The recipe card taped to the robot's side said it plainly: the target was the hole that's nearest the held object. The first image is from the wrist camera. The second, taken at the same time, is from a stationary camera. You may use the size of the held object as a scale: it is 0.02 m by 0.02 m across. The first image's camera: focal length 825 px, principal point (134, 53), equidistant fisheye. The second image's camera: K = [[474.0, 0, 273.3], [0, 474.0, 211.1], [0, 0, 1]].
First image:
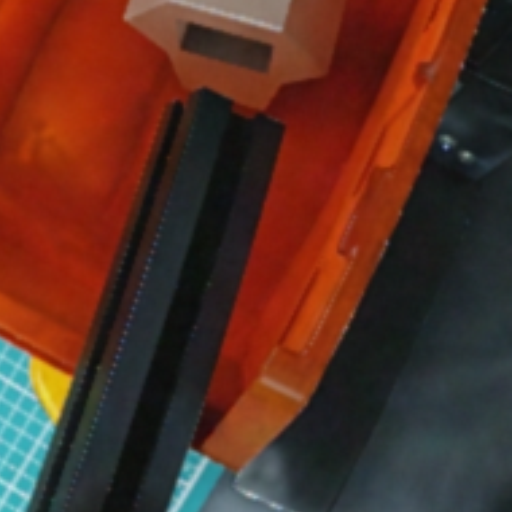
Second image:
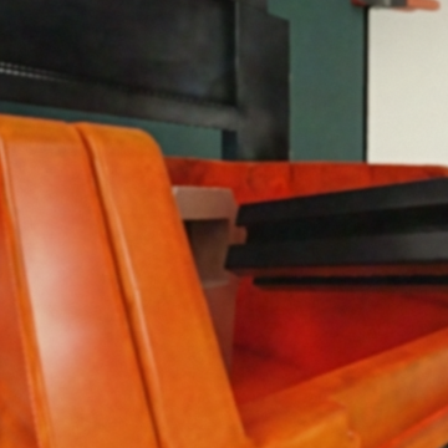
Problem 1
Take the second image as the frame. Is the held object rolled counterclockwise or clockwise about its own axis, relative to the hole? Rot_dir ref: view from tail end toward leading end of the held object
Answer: Clockwise
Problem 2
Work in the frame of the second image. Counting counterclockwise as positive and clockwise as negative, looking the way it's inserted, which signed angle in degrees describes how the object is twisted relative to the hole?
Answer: -26.7°
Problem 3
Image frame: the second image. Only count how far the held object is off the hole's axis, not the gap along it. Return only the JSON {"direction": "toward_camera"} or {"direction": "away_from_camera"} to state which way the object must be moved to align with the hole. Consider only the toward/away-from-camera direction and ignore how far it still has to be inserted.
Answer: {"direction": "toward_camera"}
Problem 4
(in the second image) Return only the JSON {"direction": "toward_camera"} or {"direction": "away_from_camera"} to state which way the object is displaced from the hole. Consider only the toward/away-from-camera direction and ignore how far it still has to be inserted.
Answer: {"direction": "away_from_camera"}
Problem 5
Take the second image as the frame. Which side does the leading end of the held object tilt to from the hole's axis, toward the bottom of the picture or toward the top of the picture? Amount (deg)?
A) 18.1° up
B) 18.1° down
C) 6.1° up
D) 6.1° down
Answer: D
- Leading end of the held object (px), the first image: (223, 115)
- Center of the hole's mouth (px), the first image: (223, 47)
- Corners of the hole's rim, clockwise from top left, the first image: (174, 17), (274, 45), (268, 74), (179, 49)
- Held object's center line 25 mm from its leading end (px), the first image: (188, 228)
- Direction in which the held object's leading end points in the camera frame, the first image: [0.31, -0.88, 0.36]
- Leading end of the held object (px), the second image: (252, 248)
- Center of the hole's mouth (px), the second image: (205, 253)
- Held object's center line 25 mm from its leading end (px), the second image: (327, 244)
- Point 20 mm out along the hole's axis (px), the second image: (257, 258)
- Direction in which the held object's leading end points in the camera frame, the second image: [-0.80, 0.09, 0.59]
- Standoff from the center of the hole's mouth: 14.8 mm
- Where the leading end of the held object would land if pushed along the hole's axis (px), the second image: (215, 245)
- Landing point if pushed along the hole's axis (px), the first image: (243, 49)
